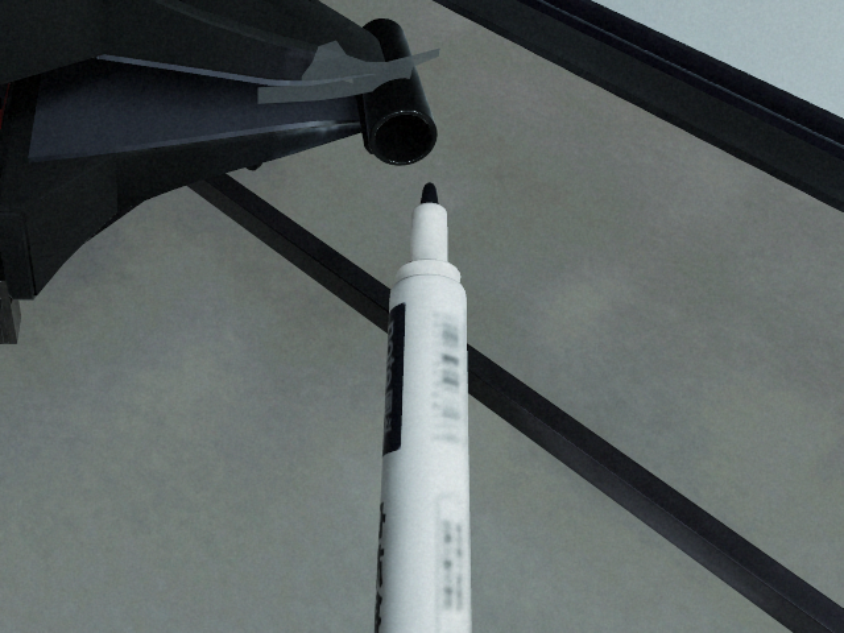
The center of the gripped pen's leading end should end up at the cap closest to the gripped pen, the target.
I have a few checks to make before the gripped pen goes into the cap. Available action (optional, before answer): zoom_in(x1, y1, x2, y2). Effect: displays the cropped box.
zoom_in(300, 80, 540, 320)
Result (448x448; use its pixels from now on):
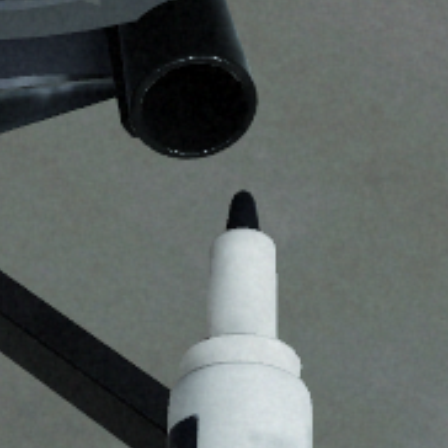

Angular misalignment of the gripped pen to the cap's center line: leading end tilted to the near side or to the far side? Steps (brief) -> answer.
If it were straight, the gripped pen would be seen about 43° from end-on
It's seen about 52° from end-on
Its tail end leans 52 - 43 = 9° to the far side, so its leading end points to the near side
Answer: near side

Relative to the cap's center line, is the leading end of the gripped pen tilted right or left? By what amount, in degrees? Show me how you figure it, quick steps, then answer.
Leading end at x=243, y=192
20 mm back along its center line: x=241, y=342
If it were straight, that would be at x=275, y=320
The difference has a component of 38.7 px left
At about 9.43 px/mm, that's 38.7 / 9.43 = 4.1 mm
Its tail end leans asin(4.1 / 20) = 12° that way, so its leading end points right
Answer: right, 12°

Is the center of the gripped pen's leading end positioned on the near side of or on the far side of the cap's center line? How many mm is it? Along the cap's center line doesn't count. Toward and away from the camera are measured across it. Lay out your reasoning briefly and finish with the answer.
Leading end at x=243, y=192, cap at x=194, y=110
Gap along the axis ≈ 4.1 mm
Pushed straight in, it lands at x=237, y=168
Its miss has a component of 66.6 px to the far side
Scale that way ≈ 6.85 px/mm
Offset = 66.6 / 6.85 = 9.7 mm
Answer: far side, 9.7 mm

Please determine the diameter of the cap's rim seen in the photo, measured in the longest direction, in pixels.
107 px

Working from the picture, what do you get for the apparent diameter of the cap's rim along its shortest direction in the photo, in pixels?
84 px

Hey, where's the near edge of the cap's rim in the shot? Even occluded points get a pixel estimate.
x=183, y=67

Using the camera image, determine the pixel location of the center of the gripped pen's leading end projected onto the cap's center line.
x=200, y=134

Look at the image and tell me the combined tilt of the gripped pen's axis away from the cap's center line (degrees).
14°
